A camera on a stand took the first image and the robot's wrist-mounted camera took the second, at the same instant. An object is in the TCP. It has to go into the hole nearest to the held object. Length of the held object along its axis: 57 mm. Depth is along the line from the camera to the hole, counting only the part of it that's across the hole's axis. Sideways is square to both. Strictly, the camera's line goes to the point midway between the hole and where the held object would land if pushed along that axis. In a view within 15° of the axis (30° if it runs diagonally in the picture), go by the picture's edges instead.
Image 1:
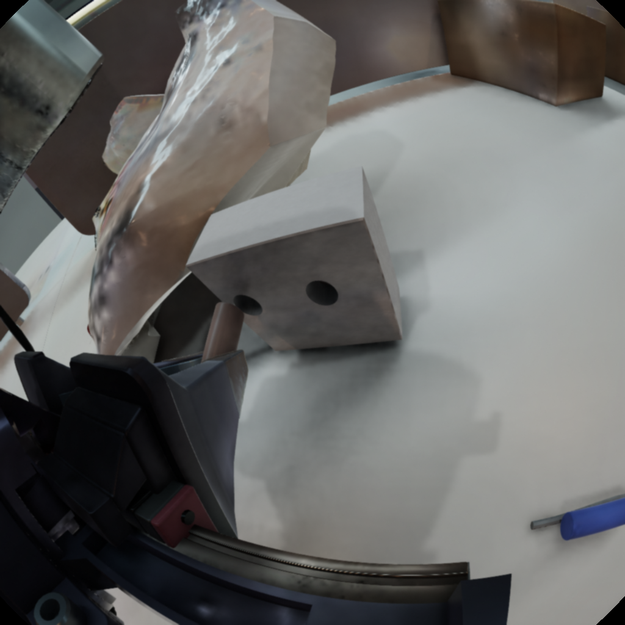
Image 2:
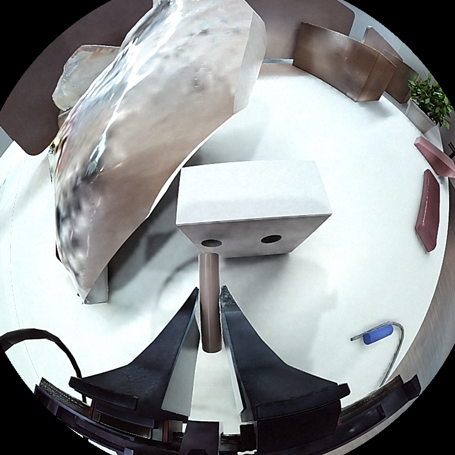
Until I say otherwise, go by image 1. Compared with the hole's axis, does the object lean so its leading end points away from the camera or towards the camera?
towards

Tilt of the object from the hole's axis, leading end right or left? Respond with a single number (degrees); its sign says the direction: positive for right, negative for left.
-2

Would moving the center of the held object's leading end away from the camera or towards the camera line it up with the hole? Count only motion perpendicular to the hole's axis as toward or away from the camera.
away

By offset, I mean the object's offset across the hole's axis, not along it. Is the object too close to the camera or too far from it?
Too close
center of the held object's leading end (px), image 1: [230, 310]
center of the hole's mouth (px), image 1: [247, 305]
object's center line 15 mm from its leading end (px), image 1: [223, 340]
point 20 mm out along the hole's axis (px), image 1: [238, 341]
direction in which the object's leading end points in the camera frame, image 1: [0.09, -0.88, 0.47]
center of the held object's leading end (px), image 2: [208, 254]
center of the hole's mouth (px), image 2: [211, 243]
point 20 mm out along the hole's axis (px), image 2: [212, 273]
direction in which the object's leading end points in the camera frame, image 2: [-0.04, -0.96, 0.29]
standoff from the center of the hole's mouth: 9.7 mm
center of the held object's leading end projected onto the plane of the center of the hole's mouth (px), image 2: [208, 238]
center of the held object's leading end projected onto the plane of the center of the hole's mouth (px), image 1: [235, 293]
